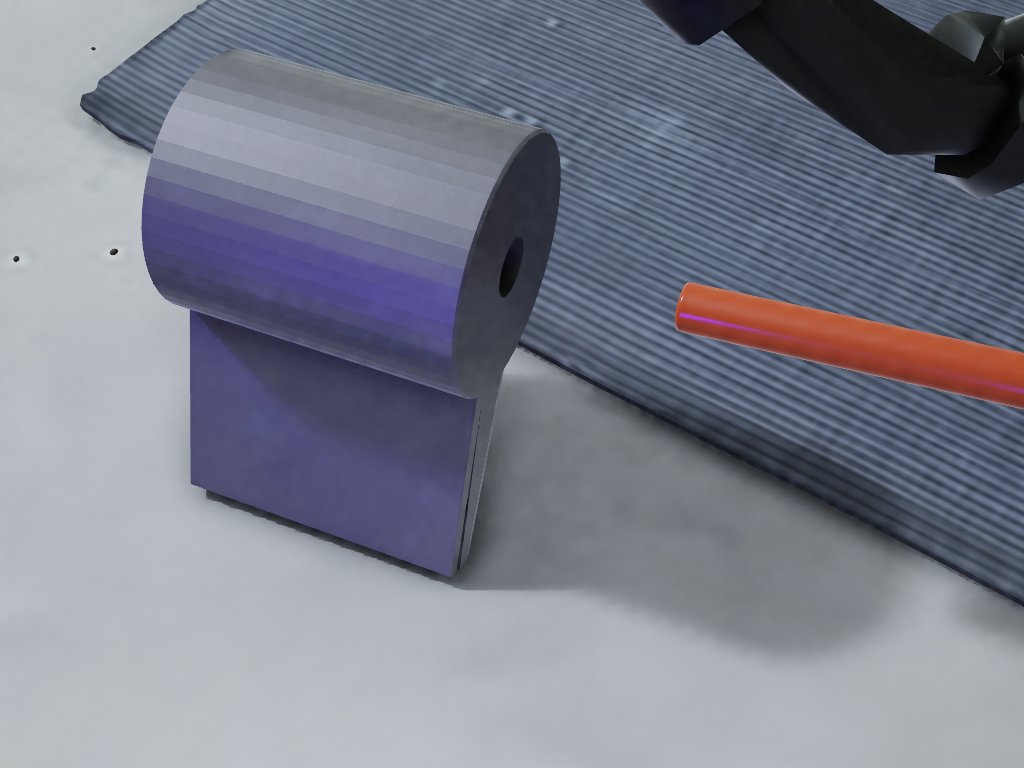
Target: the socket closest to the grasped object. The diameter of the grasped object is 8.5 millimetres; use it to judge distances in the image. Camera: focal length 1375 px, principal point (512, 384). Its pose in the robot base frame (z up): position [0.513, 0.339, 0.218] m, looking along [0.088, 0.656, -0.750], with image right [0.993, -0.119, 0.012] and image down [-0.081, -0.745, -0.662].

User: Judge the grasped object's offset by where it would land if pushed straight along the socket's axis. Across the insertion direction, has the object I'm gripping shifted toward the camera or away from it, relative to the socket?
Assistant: It has shifted toward the camera.

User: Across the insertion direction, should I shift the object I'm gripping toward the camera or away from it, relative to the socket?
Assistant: I should shift it away from the camera.

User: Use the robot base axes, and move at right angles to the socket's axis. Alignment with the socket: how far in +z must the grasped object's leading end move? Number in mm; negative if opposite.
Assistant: -2.5

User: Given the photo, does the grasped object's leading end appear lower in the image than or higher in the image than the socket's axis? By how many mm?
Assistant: Higher, 1.8 mm

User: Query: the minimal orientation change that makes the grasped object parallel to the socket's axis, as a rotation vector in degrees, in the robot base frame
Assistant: [4, 6, 2]

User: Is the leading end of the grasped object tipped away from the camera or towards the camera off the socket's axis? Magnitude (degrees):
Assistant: Away, 7 degrees

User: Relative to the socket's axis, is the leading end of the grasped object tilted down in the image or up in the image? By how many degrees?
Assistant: Down, 4 degrees

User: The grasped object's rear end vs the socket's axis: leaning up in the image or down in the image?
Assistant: Up

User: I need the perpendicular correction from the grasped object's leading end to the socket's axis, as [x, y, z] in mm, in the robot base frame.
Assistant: [0.0, 0.0, -2.5]

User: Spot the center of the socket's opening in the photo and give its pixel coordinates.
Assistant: (511, 267)

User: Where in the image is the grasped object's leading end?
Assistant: (683, 306)

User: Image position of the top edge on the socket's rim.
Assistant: (520, 236)

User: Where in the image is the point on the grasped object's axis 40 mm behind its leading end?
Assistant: (922, 359)

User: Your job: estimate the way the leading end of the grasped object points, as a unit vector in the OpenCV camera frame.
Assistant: [-0.91, -0.23, 0.36]

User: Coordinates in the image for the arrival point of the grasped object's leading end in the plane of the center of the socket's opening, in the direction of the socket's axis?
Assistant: (511, 256)
